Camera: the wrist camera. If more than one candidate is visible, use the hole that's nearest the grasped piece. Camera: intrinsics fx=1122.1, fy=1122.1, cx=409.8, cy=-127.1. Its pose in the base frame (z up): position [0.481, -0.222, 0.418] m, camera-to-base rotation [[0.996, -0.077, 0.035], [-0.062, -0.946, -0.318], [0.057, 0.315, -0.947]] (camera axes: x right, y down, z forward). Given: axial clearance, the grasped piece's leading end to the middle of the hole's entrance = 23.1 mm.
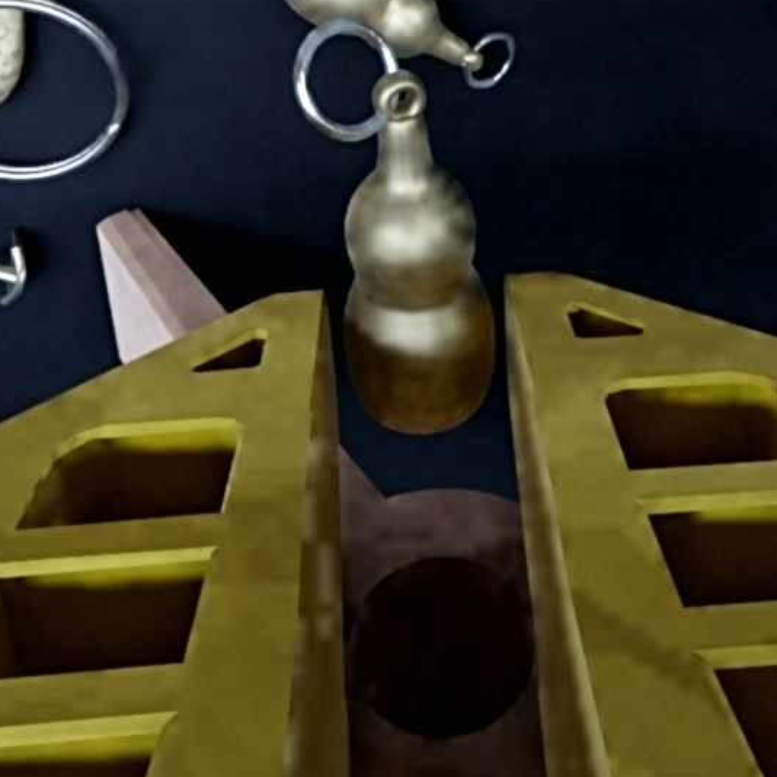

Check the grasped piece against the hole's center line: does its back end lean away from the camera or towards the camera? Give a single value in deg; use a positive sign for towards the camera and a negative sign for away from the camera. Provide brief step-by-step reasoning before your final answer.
If it were straight, the grasped piece would be seen about 47° from end-on
It's seen about 48° from end-on
Its back end leans 48 - 47 = 1° away from the camera, so its leading end points towards the camera
=> -1

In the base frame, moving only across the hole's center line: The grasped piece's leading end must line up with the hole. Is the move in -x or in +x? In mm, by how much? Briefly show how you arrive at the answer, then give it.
Move right ≈ 0.0 mm, along [1.00, 0.00, 0.01]
Move away from the camera ≈ -2.6 mm, along [0.01, 0.00, -1.00]
x: 0.0 × 1.0 + -2.6 × 0.01 = 0.0 mm
=> 0.0 mm

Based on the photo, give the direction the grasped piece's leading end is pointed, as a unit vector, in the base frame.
[0.01, -1.00, 0.02]

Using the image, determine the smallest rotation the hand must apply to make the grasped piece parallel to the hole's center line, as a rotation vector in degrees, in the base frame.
[1, 0, -1]

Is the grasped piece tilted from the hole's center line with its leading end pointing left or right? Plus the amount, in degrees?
1 deg right

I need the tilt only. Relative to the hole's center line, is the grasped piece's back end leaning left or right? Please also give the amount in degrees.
1 deg left

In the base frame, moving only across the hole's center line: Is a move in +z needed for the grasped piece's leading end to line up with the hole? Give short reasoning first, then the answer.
Move right ≈ 0.0 mm, along [1.00, 0.00, 0.01]
Move away from the camera ≈ -2.6 mm, along [0.01, 0.00, -1.00]
z: 0.0 × 0.01 + -2.6 × -1.0 = 2.6 mm
=> yes

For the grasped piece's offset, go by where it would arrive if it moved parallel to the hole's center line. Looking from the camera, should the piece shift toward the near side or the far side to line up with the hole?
Near side

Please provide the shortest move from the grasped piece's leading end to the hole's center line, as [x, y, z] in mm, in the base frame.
[-0.1, 0.0, 2.6]
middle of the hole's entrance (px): [441, 640]
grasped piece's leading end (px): [424, 389]
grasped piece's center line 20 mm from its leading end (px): [404, 163]
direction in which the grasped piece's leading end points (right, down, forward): [0.07, 0.95, 0.30]
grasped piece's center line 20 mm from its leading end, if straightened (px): [407, 165]
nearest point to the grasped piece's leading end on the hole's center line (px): [425, 415]
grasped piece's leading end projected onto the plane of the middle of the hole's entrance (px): [440, 610]
